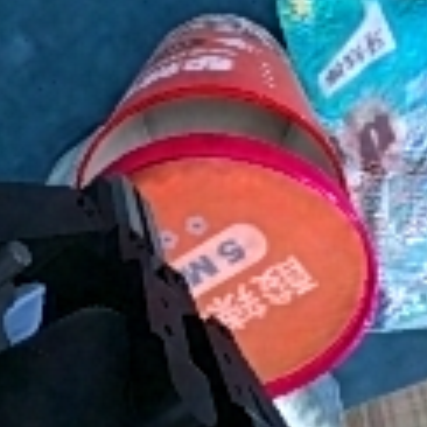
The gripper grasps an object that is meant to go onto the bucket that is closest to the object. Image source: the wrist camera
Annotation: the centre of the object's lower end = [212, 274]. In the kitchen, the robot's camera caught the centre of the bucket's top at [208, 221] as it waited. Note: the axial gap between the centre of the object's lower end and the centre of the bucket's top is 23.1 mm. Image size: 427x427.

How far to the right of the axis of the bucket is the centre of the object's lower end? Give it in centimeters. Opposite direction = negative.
0.29
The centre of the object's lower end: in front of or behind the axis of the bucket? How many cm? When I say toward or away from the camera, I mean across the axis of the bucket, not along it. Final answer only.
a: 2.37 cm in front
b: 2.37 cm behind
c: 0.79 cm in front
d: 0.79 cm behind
d
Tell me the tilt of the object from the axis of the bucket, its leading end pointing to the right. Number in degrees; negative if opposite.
-7
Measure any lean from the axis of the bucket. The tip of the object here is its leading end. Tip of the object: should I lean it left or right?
Right.
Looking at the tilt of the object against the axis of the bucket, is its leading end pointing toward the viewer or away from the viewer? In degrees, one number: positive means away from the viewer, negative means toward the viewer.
0
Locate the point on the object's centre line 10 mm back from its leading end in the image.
[215, 291]
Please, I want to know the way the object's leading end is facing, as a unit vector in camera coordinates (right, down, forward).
[-0.05, -0.62, 0.78]
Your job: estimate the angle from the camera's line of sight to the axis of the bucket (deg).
36
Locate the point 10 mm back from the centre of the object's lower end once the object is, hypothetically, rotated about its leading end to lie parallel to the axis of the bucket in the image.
[212, 291]
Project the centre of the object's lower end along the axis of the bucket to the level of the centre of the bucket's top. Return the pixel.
[214, 237]
